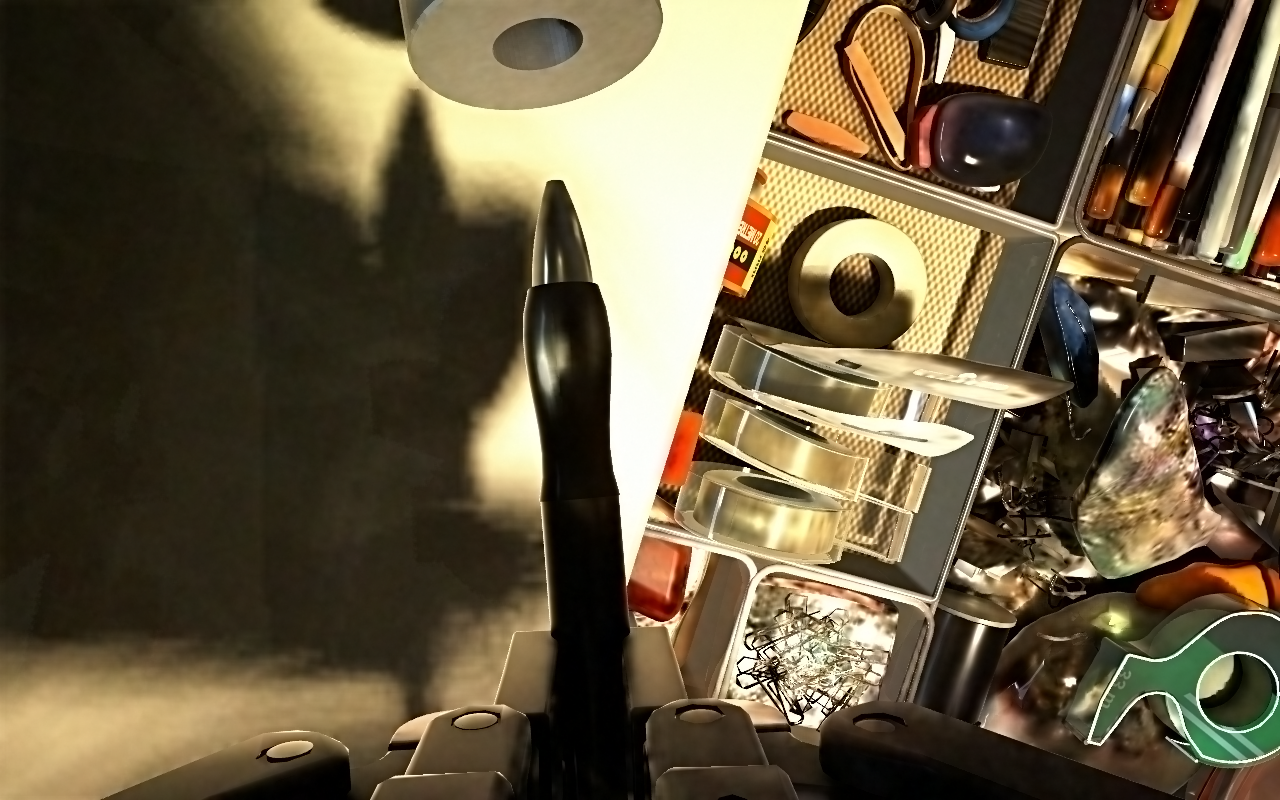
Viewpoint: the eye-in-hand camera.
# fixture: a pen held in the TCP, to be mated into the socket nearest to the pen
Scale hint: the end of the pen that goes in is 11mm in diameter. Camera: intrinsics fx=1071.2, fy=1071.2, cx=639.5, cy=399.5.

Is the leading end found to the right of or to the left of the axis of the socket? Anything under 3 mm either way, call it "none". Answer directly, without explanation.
none

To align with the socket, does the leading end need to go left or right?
Right

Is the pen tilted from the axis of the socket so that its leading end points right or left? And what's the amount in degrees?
6.7° right

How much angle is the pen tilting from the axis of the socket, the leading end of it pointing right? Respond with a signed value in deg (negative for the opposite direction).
6.7

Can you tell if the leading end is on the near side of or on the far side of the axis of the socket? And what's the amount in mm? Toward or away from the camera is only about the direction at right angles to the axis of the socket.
6.1 mm to the far side

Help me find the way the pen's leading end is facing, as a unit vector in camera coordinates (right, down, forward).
[-0.08, -0.99, 0.07]

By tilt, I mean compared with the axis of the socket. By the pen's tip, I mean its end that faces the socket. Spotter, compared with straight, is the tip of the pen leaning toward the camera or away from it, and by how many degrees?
Toward the camera, 8.7°

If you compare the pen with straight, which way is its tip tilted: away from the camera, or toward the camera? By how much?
Toward the camera, 8.7 degrees

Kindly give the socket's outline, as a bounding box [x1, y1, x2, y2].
[492, 18, 582, 70]

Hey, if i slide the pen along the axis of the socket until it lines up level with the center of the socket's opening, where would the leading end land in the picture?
[533, 68]

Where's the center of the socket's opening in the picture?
[537, 45]

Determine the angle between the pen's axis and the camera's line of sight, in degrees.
74.1

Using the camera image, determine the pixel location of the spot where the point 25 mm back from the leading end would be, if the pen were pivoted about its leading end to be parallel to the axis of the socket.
[585, 335]

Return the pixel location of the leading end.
[554, 180]

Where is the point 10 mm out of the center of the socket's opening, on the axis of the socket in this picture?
[549, 105]
